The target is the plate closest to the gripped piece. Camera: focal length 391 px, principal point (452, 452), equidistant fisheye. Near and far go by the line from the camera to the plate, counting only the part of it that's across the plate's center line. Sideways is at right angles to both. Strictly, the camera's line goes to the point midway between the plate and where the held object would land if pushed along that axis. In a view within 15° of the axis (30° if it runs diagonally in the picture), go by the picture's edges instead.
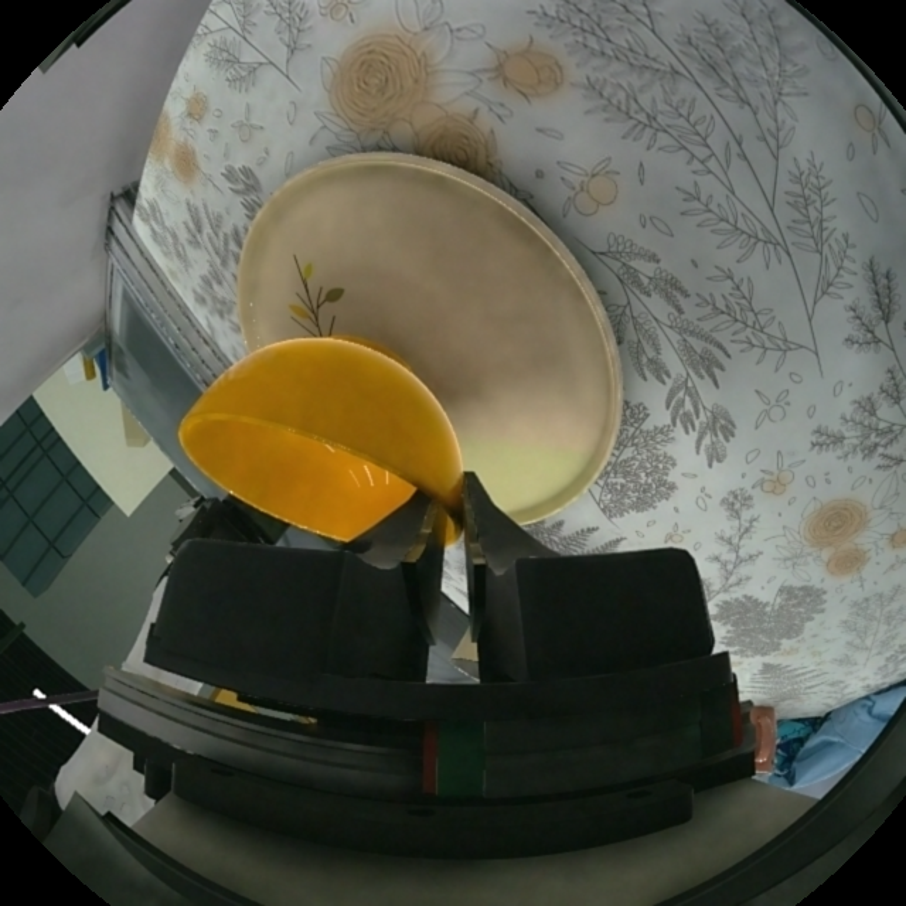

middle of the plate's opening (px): (388, 387)
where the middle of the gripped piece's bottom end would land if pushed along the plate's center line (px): (376, 363)
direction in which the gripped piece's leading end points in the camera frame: [0.19, -0.86, 0.47]

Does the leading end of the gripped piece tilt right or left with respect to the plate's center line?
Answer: left

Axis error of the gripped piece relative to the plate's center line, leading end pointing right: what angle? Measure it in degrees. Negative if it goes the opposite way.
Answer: -18.6
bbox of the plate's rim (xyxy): [238, 161, 612, 525]

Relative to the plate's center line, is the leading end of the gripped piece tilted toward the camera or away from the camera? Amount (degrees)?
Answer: 2.1° toward

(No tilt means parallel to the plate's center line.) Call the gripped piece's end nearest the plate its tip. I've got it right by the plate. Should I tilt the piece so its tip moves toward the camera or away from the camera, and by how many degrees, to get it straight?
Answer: Tip away from the camera, 2.1°
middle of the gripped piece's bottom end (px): (360, 378)
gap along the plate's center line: 13.2 mm

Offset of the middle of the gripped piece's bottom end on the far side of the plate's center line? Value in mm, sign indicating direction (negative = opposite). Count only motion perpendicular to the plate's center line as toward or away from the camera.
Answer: -6.7

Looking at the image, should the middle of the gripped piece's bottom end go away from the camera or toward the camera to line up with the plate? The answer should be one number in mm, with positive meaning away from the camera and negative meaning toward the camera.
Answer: 6.7
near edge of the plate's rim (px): (550, 244)
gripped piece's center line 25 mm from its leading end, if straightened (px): (325, 414)
